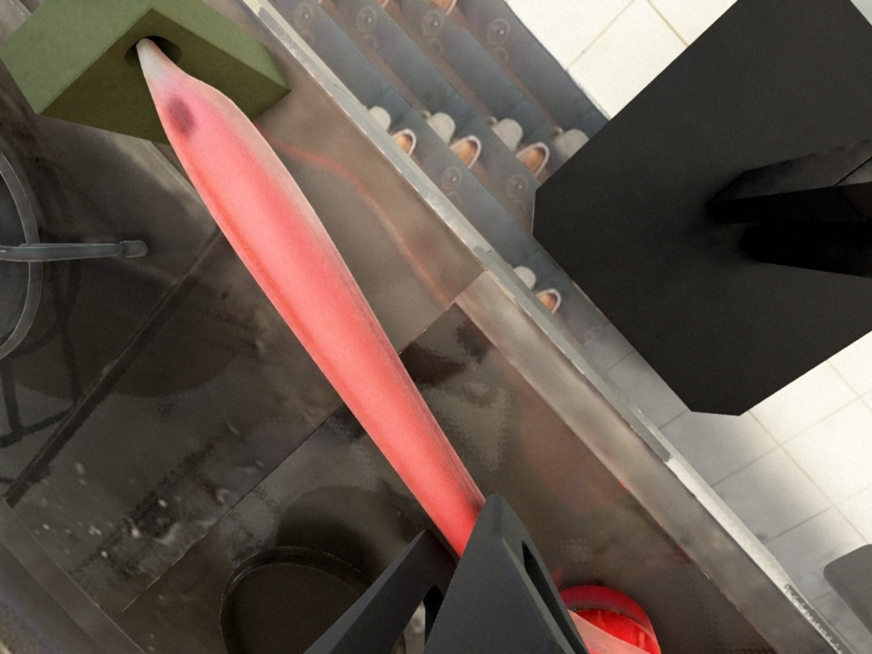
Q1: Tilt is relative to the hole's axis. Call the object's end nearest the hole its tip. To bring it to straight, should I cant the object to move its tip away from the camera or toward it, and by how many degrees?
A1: Tip toward the camera, 3°

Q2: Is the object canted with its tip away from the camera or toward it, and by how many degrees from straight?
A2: Tip away from the camera, 3°

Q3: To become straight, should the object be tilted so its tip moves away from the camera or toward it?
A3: It should be tilted so its tip moves toward the camera.

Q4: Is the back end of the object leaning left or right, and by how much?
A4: Right, 3°

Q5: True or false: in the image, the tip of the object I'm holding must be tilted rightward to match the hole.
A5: True

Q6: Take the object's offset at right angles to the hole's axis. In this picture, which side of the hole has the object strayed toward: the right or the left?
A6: It has strayed toward the left.

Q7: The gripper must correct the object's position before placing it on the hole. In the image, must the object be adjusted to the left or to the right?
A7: To the right

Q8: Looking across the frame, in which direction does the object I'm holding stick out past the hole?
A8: To the left.

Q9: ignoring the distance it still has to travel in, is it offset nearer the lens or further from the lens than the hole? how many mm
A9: nearer the lens, 6.5 mm
